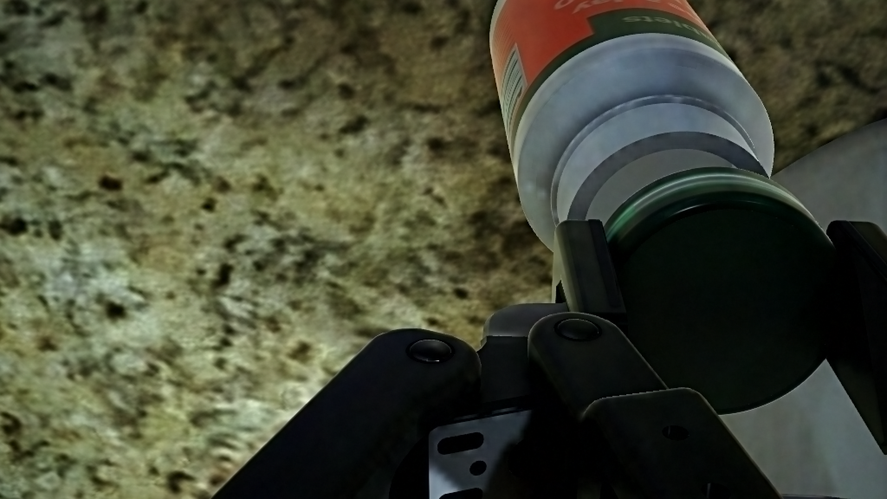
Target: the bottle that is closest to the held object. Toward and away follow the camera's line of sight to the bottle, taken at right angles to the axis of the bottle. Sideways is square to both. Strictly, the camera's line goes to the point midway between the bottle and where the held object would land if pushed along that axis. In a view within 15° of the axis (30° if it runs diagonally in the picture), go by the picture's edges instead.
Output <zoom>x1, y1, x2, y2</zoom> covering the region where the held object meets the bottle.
<zoom>380, 29, 850, 499</zoom>
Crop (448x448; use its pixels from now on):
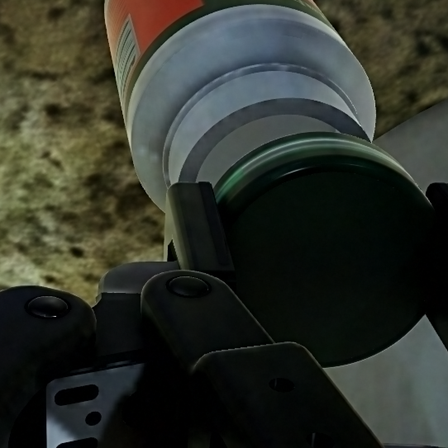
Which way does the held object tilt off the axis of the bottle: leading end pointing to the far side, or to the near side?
far side
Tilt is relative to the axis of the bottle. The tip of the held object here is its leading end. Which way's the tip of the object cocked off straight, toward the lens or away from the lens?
Away
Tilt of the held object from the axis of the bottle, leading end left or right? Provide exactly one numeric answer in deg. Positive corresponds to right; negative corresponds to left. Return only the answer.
0
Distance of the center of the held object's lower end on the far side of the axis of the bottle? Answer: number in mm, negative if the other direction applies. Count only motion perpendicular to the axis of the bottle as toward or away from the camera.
4.2
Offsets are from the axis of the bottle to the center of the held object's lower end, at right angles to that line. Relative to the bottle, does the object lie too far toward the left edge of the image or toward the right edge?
It lies too far toward the right edge.
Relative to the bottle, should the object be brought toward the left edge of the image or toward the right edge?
It should be brought toward the left edge.
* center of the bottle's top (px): x=276, y=189
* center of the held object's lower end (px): x=309, y=235
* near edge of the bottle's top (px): x=239, y=108
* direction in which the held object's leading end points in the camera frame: [0.05, -0.40, 0.92]
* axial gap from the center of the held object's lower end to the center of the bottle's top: 11.5 mm
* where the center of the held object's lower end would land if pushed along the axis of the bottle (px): x=293, y=202
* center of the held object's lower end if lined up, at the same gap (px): x=291, y=222
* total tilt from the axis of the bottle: 10 deg
